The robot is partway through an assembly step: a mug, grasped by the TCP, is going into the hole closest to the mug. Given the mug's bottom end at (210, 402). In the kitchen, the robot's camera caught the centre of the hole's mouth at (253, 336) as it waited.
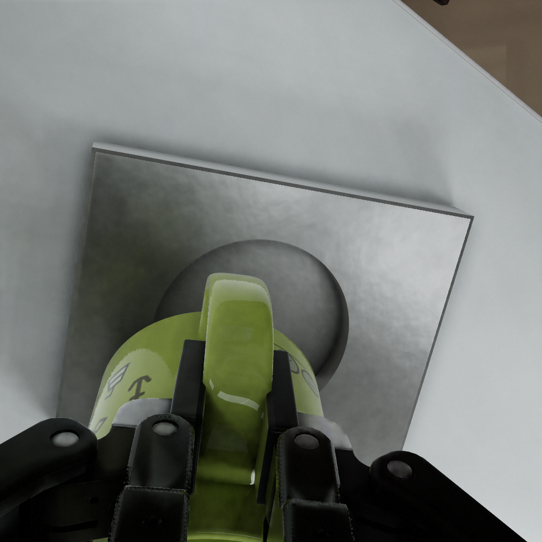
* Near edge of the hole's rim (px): (223, 245)
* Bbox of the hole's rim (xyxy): [151, 239, 349, 424]
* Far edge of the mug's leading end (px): (241, 476)
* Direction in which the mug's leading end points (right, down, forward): [-0.05, -0.48, 0.88]
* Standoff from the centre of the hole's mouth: 28.4 mm
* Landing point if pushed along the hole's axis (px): (201, 368)
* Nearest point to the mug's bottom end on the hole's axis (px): (266, 366)
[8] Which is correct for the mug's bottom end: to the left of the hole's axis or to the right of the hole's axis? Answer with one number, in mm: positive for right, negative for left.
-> -25.0
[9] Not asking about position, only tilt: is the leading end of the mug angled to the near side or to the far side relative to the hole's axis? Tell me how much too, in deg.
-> 7° to the near side
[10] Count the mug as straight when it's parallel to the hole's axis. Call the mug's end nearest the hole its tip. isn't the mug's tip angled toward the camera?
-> yes
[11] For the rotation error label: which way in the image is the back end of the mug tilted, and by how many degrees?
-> Left, 11°
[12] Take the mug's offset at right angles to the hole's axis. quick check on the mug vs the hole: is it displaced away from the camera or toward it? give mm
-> away from the camera, 6.1 mm
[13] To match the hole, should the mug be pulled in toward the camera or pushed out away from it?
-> Pulled in
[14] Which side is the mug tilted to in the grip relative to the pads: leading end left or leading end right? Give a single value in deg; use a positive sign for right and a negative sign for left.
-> -2
